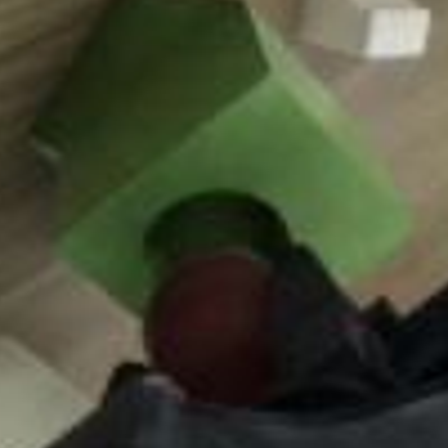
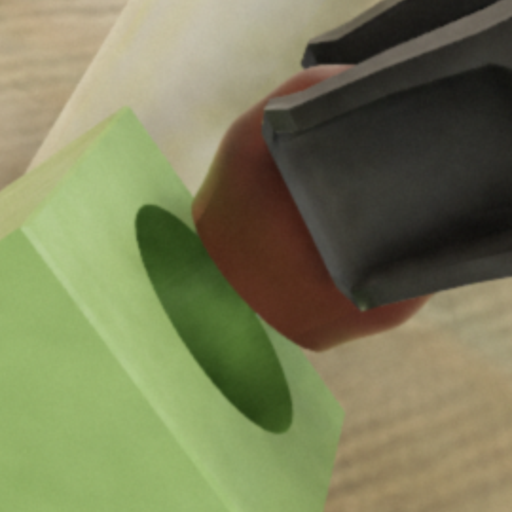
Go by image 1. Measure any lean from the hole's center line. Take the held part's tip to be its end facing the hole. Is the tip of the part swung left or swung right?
It's swung left.

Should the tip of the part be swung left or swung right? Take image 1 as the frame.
It should be swung right.

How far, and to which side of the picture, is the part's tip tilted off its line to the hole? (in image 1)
7° to the left

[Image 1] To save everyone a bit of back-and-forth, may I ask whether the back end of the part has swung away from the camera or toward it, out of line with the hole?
Away

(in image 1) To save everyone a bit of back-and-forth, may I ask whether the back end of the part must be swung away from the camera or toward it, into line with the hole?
Toward

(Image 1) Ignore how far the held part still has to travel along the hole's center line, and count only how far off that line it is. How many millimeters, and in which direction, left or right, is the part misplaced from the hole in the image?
3 mm, left

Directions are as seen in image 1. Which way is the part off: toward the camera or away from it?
Away from the camera, 3 mm.

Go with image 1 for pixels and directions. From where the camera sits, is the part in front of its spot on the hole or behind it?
behind

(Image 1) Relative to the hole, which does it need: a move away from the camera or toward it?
toward
